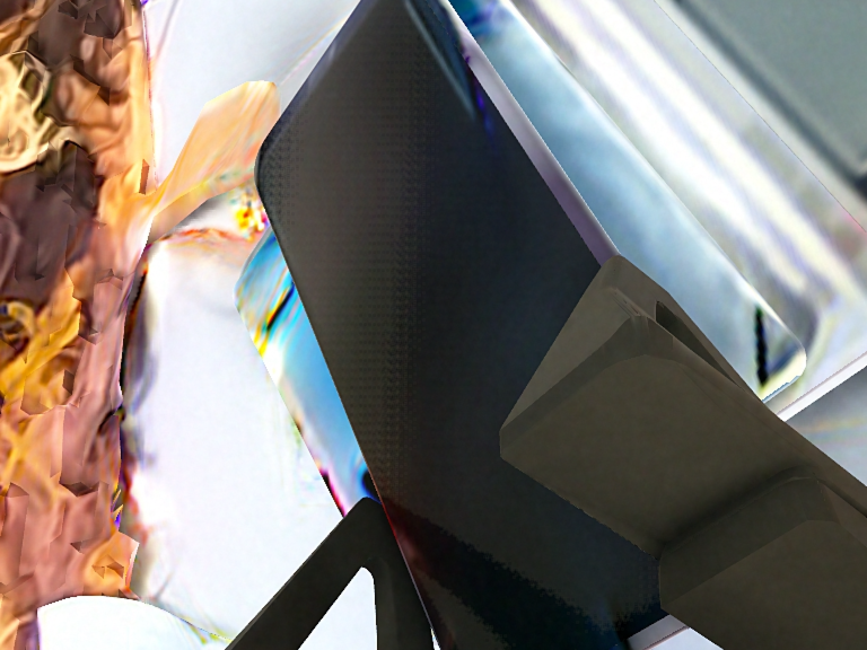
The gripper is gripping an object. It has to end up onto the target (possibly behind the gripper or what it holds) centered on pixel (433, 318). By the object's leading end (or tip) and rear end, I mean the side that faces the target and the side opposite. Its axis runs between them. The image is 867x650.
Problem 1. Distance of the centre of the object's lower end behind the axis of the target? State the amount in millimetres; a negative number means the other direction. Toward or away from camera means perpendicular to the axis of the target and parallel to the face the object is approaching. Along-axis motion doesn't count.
-26.9
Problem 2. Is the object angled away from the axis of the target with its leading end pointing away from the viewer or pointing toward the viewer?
toward
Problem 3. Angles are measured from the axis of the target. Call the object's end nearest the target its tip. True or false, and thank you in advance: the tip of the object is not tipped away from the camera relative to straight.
True
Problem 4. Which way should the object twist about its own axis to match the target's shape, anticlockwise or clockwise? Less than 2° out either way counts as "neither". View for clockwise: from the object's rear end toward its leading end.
neither
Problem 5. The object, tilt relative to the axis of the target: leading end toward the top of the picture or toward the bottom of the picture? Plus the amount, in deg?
8° down
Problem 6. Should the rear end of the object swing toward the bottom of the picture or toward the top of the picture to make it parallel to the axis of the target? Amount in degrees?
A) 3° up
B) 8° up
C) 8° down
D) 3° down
C
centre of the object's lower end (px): (453, 298)
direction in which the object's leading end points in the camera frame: [0.69, 0.10, 0.71]
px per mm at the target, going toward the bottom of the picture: 3.5
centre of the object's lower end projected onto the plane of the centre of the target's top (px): (510, 298)
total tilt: 8°
